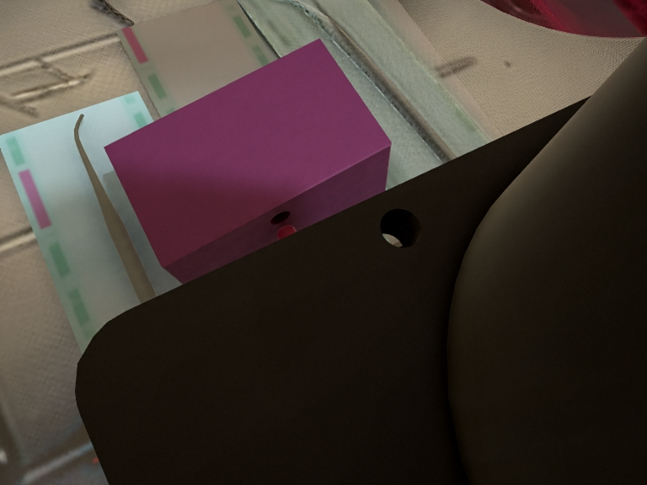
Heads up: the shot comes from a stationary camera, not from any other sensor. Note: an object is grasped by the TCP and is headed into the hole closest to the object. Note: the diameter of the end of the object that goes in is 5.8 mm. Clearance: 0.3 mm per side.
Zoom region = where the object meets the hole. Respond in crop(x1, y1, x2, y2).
crop(220, 170, 320, 270)
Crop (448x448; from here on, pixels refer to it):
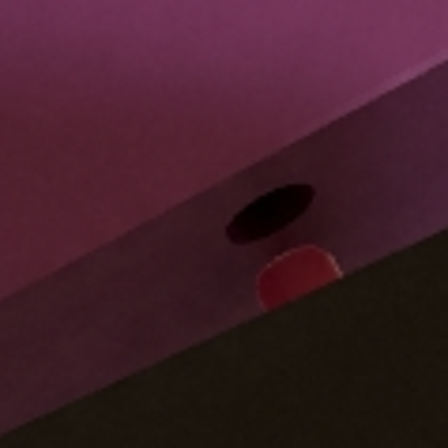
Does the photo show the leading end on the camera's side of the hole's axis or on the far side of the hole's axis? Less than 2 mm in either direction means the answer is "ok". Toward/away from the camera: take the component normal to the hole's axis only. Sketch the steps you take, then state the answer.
Leading end at [287, 265], hole at [270, 213]
Gap along the axis ≈ 1.6 mm
Pushed straight in, it lands at [275, 245]
Its miss has a component of 30.7 px away from the camera
Scale that way ≈ 5.82 px/mm
Offset = 30.7 / 5.82 = 5.3 mm
So: far side
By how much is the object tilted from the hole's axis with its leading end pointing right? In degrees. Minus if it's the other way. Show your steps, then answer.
Leading end at [287, 265]
10 mm back along its center line: [363, 392]
If it were straight, that would be at [361, 393]
The difference has a component of 2.4 px right
At about 15.81 px/mm, that's 2.4 / 15.81 = 0.2 mm
Its rear end leans asin(0.2 / 10) = 1° that way, so its leading end points left
So: -1
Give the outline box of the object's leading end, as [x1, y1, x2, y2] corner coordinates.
[250, 240, 323, 290]
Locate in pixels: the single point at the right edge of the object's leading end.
[324, 244]
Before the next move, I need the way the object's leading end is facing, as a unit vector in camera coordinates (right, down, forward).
[-0.50, -0.81, 0.29]
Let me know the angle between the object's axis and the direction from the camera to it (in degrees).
70
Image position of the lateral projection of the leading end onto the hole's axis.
[281, 234]
